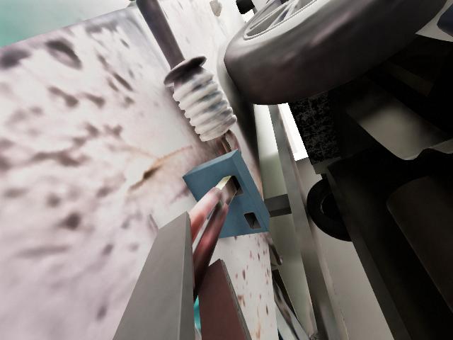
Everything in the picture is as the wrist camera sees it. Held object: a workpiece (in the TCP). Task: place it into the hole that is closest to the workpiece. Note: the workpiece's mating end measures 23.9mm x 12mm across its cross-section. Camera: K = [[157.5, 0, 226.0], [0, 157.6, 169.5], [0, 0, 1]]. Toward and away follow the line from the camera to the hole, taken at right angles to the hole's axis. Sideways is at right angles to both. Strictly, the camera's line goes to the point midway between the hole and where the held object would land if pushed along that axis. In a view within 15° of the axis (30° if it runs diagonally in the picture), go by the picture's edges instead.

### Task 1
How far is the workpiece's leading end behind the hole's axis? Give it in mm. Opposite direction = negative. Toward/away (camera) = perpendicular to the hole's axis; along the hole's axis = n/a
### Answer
-0.4
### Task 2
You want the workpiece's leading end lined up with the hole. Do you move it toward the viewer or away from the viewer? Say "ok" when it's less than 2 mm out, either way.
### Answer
ok
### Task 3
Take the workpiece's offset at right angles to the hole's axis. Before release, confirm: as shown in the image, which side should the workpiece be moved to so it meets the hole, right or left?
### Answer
Right
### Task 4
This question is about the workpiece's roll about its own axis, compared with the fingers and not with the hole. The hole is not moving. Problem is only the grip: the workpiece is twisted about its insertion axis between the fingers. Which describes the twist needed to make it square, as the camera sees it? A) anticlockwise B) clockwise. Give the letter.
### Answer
A
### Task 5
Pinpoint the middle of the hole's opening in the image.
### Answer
(234, 185)
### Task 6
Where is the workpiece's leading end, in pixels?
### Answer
(230, 183)
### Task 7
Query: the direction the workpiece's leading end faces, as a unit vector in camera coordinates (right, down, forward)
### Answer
[0.26, -0.37, 0.89]
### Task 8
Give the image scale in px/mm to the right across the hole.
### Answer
0.8
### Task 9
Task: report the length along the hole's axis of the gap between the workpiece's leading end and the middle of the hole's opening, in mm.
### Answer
0.7
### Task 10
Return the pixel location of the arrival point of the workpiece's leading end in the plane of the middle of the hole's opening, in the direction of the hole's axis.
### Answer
(230, 183)
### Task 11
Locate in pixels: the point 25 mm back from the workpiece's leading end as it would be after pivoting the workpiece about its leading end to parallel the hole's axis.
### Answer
(223, 193)
